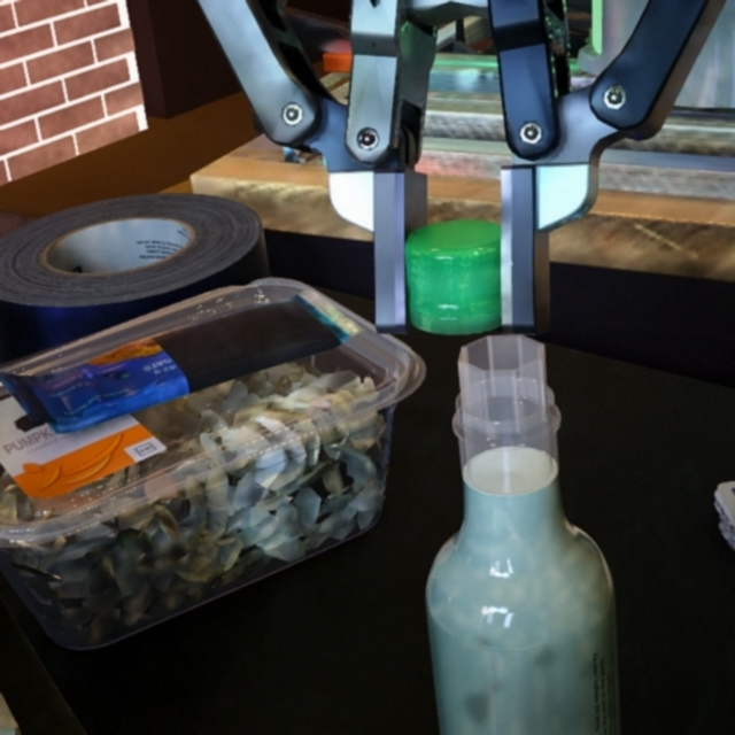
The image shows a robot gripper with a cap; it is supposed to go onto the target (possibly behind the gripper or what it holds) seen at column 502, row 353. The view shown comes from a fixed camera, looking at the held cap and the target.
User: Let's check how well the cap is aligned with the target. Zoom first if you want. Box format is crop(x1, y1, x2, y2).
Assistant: crop(300, 190, 550, 440)
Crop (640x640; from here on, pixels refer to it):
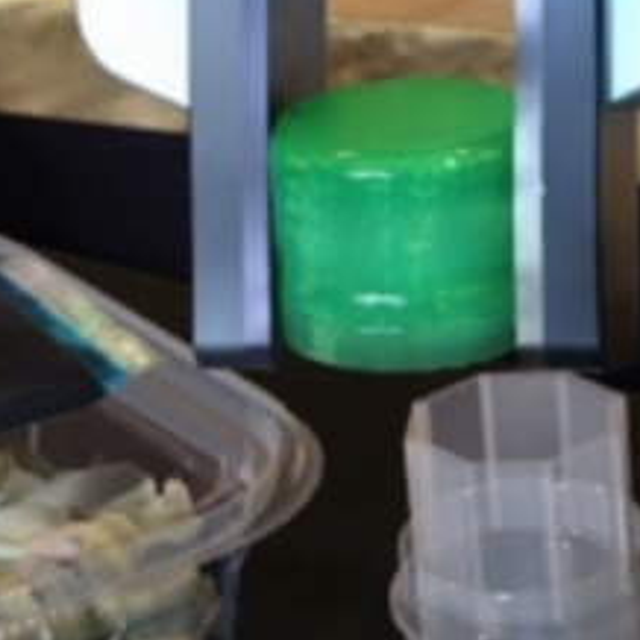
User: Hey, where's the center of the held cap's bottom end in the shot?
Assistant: (416, 321)
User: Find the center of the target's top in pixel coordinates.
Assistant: (517, 418)
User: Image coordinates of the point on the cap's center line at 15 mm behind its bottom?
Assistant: (406, 165)
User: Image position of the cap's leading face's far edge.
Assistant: (414, 273)
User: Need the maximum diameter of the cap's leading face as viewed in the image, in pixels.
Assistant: 277 px
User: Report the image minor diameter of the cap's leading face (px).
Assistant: 99 px
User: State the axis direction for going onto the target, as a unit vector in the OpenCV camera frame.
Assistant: [0.11, 0.89, 0.45]
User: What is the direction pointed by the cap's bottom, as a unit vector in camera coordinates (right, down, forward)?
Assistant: [0.09, 0.92, 0.39]
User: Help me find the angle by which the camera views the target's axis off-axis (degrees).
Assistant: 63°
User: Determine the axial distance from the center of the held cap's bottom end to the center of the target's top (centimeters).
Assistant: 0.77 cm
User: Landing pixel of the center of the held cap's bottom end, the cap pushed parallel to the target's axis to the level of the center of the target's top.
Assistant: (423, 397)
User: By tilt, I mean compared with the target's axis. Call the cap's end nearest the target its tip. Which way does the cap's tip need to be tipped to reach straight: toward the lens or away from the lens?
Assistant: Away from the lens, by 4°.
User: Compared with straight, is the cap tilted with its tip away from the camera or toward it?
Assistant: It's tilted with its tip toward the camera.
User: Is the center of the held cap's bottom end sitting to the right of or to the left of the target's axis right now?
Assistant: left
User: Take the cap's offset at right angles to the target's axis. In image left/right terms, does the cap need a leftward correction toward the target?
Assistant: No
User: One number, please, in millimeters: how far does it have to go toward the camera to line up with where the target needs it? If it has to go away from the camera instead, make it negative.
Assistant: +5.9 mm
